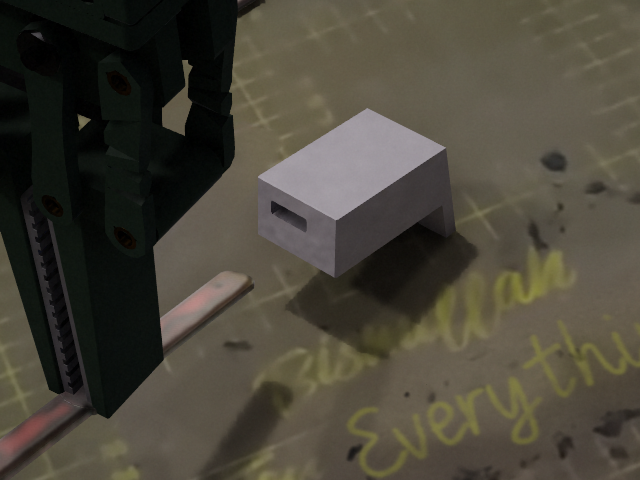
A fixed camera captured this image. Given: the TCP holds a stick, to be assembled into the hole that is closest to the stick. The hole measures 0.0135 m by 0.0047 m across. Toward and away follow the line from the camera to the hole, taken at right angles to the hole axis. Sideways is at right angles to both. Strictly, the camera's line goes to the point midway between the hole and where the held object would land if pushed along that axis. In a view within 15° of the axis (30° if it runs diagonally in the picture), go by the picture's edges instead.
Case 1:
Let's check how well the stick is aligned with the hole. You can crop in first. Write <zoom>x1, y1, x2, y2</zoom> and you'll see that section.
<zoom>70, 140, 350, 420</zoom>
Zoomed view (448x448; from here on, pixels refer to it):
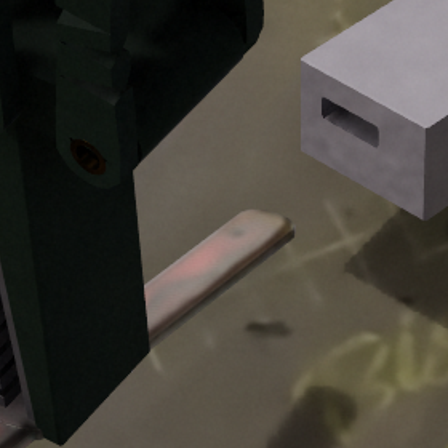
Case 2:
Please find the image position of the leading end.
(277, 217)
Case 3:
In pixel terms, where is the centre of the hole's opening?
(349, 122)
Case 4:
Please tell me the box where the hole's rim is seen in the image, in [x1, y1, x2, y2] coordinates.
[321, 95, 378, 149]
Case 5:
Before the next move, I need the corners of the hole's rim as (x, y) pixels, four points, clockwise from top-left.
(321, 95), (378, 127), (378, 149), (321, 117)
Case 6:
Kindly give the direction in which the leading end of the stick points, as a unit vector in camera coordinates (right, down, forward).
[0.55, -0.43, 0.71]
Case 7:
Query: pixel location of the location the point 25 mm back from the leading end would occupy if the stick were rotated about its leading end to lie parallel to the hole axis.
(173, 286)
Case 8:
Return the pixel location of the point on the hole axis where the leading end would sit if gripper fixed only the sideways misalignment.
(263, 178)
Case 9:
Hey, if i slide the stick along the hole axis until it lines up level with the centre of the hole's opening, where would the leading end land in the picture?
(363, 160)
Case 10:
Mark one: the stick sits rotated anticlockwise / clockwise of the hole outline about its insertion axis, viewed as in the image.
anticlockwise
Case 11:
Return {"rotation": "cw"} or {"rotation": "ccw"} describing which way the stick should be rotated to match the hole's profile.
{"rotation": "cw"}
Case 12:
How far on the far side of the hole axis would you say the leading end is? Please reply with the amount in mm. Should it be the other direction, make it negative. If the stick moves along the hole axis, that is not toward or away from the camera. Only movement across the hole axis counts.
3
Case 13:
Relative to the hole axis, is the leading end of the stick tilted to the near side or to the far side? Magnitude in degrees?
8.8° to the far side
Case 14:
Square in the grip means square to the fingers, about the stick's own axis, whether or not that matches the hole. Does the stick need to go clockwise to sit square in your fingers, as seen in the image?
Yes
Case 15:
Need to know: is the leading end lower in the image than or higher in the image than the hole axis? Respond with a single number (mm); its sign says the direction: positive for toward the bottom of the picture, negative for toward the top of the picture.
7
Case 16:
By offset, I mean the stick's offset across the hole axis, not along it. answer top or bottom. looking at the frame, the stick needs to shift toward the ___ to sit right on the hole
top
